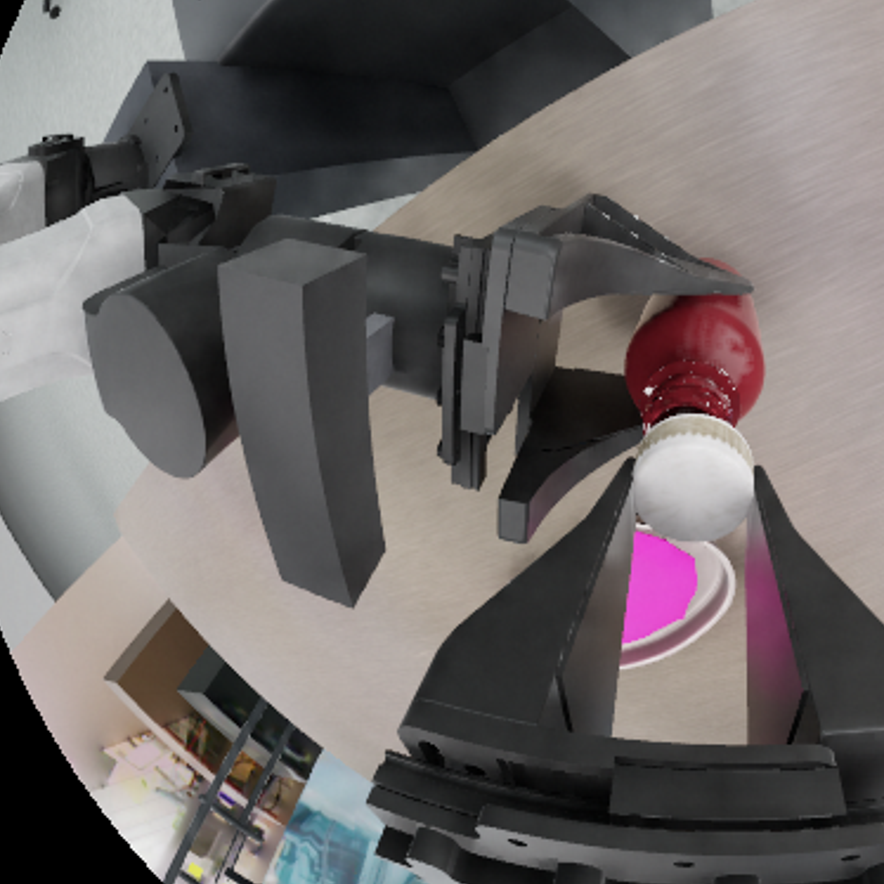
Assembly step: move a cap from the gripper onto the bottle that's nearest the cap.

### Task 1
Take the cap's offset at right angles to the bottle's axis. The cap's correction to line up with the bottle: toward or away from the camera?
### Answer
Away
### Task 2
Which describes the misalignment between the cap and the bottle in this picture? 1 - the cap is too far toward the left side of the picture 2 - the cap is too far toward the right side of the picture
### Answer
2
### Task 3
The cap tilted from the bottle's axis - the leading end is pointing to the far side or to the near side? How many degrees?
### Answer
1° to the far side
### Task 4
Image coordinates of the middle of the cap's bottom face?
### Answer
(694, 464)
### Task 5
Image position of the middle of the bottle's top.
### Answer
(685, 438)
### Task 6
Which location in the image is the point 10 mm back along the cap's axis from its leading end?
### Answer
(692, 486)
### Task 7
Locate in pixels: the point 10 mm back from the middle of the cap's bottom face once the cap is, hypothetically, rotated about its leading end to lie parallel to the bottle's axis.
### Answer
(692, 487)
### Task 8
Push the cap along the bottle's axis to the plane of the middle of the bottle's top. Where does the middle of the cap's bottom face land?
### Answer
(697, 426)
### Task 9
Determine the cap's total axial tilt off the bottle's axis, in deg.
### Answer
1
